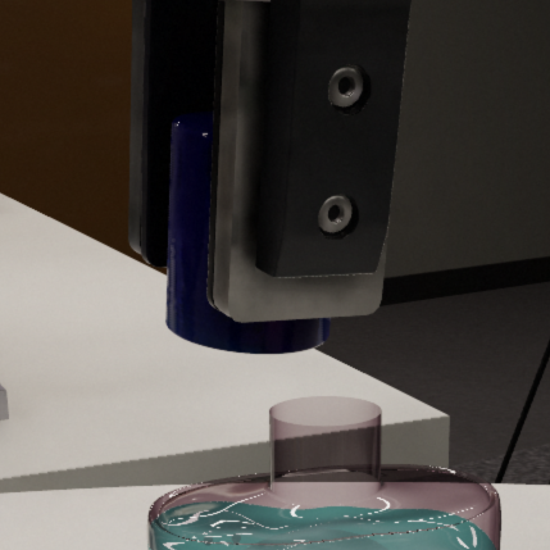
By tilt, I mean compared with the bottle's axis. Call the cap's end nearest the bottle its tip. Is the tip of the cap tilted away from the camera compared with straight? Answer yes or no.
yes

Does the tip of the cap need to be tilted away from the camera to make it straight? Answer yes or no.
no

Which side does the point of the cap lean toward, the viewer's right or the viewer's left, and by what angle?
The viewer's left, 5.8°

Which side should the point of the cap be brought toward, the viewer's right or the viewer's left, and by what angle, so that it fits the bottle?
The viewer's right, 5.8°

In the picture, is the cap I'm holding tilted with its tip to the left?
Yes

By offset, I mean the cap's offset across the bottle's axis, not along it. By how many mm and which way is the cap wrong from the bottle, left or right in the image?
10.4 mm left

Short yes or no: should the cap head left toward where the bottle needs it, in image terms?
No

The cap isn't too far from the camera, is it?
Yes, it is.

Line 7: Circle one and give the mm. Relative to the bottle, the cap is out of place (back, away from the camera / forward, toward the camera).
Back, away from the camera, 6.7 mm
